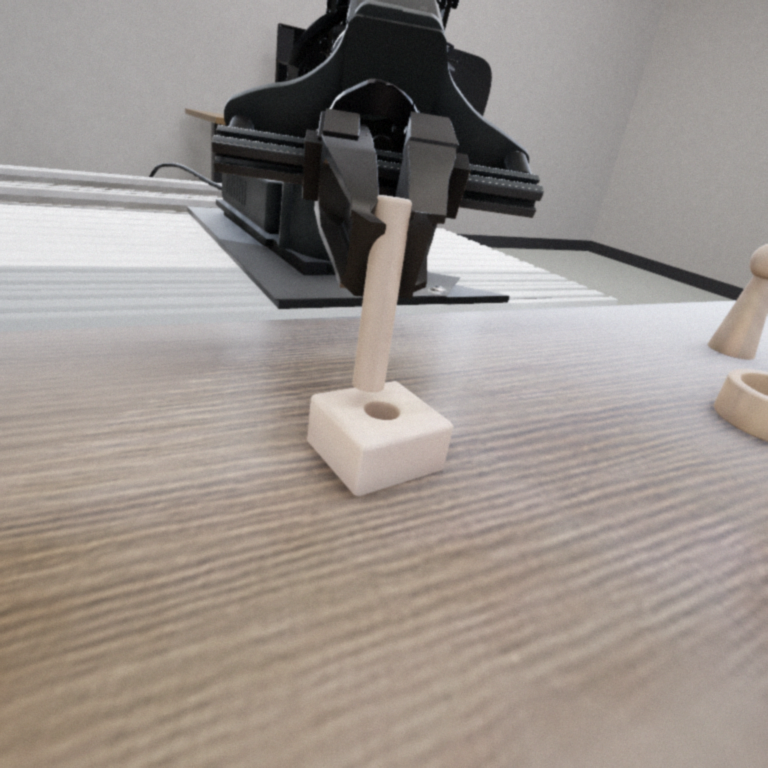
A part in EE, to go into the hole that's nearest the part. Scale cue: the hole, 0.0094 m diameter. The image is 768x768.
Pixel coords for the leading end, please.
(368, 385)

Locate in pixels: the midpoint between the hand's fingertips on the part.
(385, 258)

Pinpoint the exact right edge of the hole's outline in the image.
(400, 412)

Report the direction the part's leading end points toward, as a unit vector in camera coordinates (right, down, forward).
[-0.15, 0.92, 0.36]

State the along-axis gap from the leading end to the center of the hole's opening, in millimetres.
4.6 mm

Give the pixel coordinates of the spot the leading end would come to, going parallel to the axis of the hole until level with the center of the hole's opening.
(366, 400)

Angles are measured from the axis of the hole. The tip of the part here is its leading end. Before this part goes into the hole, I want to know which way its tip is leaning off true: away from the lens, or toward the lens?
Toward the lens

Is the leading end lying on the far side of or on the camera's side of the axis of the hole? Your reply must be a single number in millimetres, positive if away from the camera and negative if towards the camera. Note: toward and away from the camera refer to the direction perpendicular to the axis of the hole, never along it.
3.7

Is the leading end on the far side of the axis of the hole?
yes
